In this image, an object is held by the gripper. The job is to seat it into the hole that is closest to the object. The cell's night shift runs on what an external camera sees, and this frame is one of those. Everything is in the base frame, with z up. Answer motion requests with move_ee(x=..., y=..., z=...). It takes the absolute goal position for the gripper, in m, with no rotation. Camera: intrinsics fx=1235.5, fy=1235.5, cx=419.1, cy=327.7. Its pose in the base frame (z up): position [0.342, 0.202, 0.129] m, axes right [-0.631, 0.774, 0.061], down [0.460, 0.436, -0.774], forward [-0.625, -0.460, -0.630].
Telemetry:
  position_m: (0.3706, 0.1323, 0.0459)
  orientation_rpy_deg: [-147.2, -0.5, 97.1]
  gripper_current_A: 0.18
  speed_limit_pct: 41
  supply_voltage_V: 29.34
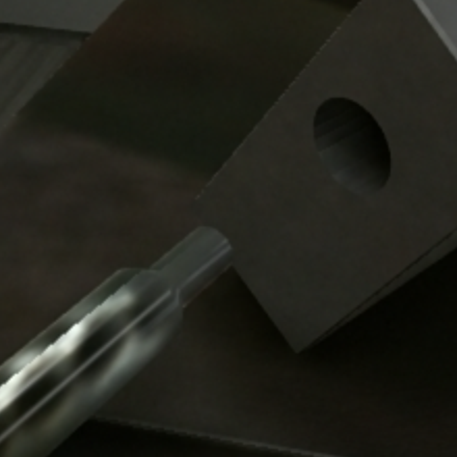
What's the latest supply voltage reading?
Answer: 29.34 V
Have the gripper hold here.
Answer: move_ee(x=0.3706, y=0.1323, z=0.0459)
